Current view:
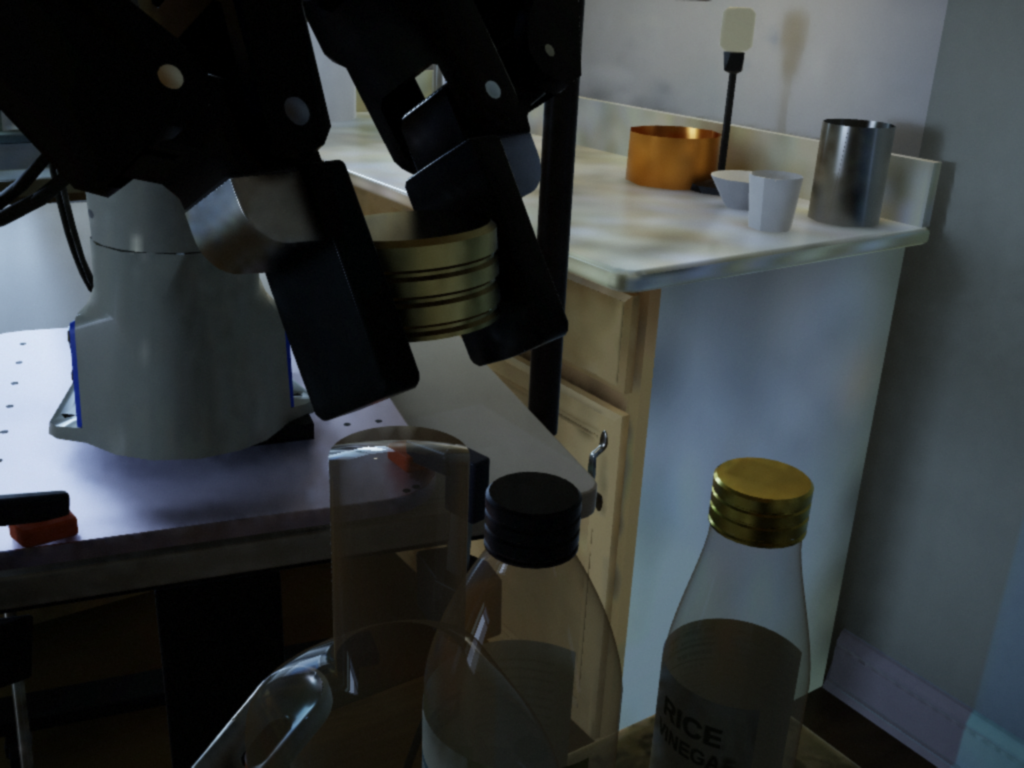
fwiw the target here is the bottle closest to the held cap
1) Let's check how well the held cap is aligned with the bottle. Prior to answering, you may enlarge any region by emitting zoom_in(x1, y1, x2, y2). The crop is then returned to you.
zoom_in(230, 220, 600, 590)
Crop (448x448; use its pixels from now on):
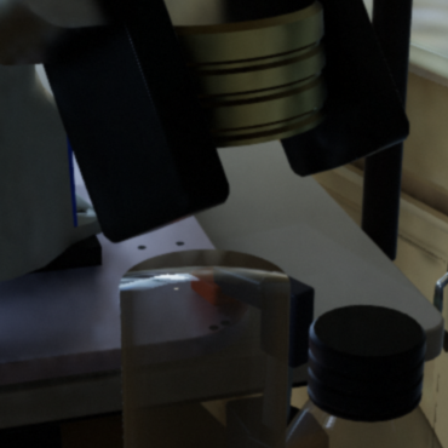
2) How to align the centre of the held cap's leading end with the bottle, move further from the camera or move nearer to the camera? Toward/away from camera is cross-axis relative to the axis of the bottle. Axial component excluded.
Nearer
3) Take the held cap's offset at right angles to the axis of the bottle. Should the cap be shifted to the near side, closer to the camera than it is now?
Yes
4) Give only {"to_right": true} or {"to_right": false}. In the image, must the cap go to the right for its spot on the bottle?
{"to_right": false}
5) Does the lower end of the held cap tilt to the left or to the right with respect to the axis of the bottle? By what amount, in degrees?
Right, 5.0 deg
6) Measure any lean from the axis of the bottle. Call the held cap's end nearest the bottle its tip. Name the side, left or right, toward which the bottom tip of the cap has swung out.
right
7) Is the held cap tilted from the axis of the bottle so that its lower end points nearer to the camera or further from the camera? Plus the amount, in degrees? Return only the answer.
Nearer, 3.1 deg
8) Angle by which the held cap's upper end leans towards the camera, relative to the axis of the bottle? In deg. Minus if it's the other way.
-3.1
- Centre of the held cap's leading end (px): (222, 119)
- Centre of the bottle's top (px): (205, 283)
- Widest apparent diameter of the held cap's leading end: 215 px
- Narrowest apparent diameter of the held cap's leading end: 55 px
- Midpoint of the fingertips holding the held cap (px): (266, 187)
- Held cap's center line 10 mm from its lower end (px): (216, 51)
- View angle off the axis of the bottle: 64.3 deg
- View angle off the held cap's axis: 75.1 deg
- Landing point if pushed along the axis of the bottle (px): (221, 260)
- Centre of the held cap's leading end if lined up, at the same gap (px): (205, 137)
